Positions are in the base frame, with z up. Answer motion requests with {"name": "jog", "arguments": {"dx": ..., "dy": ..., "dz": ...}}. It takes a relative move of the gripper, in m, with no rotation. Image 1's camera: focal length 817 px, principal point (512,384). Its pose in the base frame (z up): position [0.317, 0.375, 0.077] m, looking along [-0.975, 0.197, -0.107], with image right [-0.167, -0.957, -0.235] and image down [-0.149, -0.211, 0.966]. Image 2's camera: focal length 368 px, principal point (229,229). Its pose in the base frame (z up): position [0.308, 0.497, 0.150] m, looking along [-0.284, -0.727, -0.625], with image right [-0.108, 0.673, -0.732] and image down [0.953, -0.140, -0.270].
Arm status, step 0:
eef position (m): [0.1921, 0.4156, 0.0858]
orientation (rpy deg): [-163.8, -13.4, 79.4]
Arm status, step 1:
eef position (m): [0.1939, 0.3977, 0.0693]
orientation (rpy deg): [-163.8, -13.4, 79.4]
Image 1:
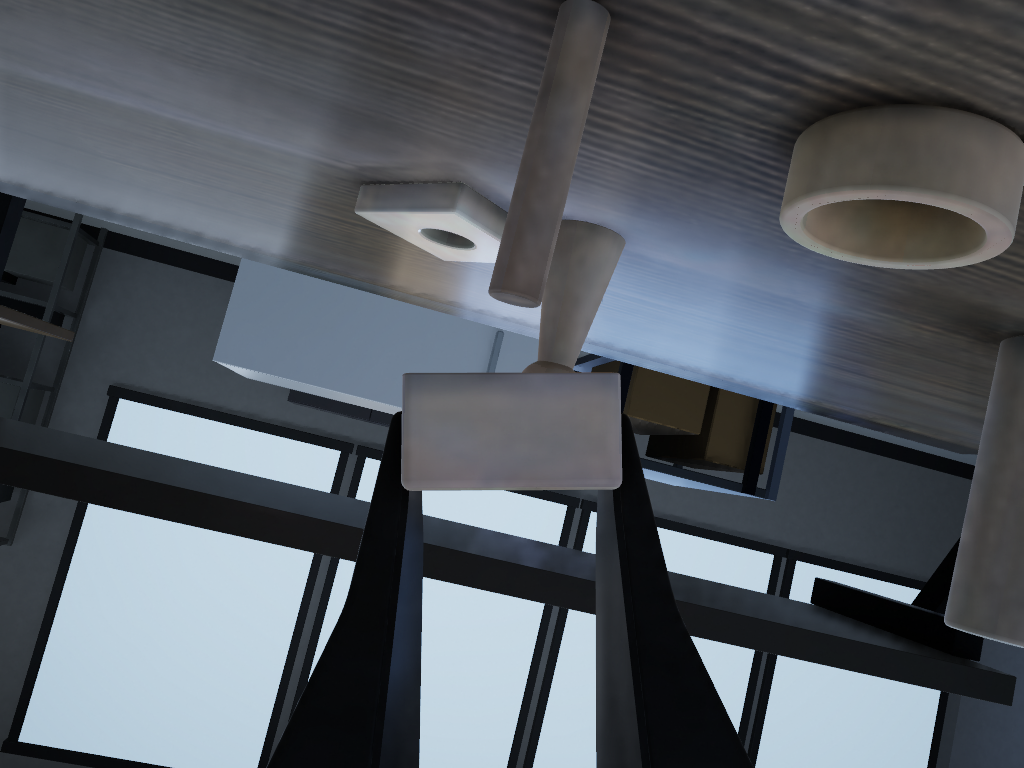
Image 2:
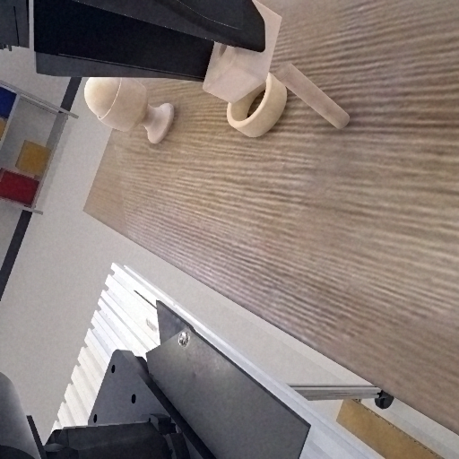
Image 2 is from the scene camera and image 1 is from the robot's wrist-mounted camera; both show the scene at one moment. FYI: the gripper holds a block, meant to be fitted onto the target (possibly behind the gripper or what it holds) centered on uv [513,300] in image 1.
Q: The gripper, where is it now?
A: [0.1939, 0.3977, 0.0693]
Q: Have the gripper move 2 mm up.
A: {"name": "jog", "arguments": {"dx": 0.0000, "dy": 0.0000, "dz": 0.0020}}
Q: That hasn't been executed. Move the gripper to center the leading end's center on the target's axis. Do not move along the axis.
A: {"name": "jog", "arguments": {"dx": -0.0039, "dy": 0.0035, "dz": 0.0000}}
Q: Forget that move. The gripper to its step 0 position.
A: {"name": "jog", "arguments": {"dx": -0.0018, "dy": 0.0179, "dz": 0.0165}}
